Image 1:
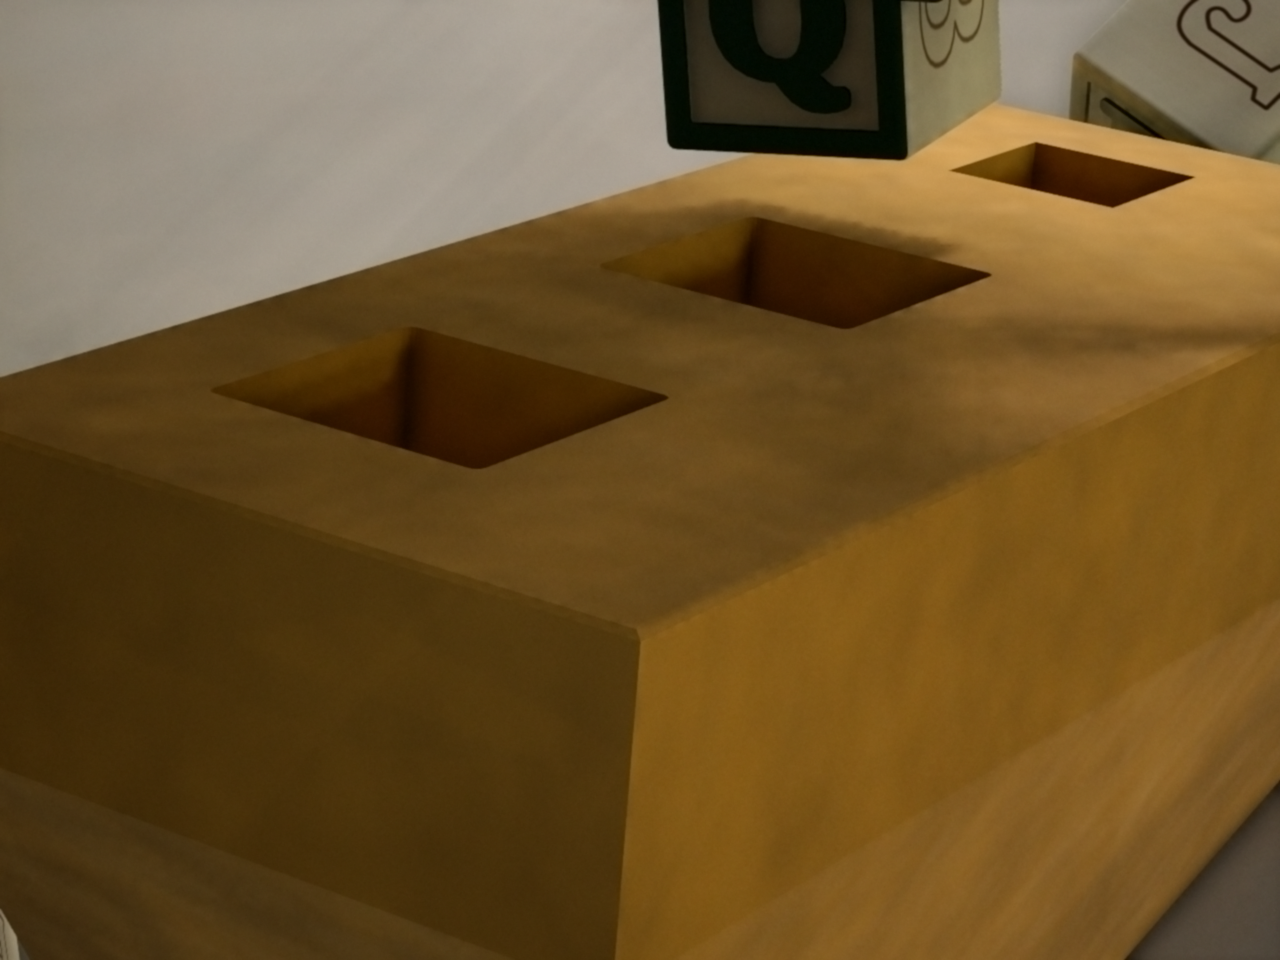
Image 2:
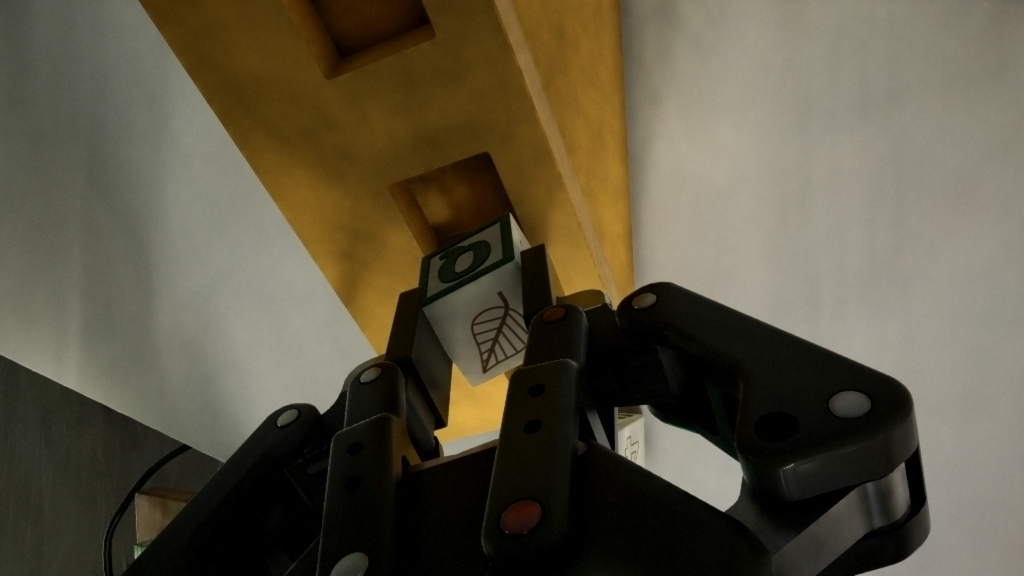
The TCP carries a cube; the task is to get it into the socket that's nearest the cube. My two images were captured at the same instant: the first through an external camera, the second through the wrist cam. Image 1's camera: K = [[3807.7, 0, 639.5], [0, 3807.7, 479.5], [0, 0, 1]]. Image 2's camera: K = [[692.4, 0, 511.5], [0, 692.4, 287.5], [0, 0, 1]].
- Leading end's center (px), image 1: (837, 125)
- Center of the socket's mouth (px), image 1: (796, 270)
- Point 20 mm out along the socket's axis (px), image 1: (812, 98)
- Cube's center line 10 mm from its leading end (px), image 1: (832, 41)
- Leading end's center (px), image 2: (489, 272)
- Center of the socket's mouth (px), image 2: (458, 214)
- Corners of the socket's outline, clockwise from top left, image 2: (385, 186), (488, 150), (528, 241), (432, 271)
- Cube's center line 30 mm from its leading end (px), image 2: (492, 327)
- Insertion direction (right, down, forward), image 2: [0.03, -0.60, 0.80]
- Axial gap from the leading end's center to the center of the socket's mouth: 14 mm
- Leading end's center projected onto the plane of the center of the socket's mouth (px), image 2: (492, 247)
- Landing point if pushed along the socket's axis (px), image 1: (826, 238)

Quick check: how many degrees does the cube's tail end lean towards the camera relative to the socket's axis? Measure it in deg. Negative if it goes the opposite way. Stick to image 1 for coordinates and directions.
1

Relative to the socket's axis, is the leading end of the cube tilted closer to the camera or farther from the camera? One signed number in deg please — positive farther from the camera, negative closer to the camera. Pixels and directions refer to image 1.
1

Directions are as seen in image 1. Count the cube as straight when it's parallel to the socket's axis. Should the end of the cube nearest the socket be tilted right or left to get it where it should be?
left

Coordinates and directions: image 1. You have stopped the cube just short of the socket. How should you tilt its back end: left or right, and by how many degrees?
Right, 8°

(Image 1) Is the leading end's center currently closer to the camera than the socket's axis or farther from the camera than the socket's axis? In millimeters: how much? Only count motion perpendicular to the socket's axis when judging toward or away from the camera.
Farther, 15 mm

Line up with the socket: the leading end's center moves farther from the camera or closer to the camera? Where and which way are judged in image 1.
Closer

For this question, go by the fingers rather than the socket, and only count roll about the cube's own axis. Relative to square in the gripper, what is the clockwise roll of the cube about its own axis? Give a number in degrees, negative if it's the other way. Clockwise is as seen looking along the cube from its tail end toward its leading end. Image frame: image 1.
-9

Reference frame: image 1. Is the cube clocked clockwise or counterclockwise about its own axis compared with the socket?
Counterclockwise

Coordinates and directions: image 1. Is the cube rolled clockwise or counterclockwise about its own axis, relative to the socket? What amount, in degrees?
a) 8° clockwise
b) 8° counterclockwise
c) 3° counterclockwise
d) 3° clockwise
b

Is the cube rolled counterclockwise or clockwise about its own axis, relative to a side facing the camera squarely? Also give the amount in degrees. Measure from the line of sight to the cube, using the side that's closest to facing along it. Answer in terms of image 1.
Clockwise, 24°
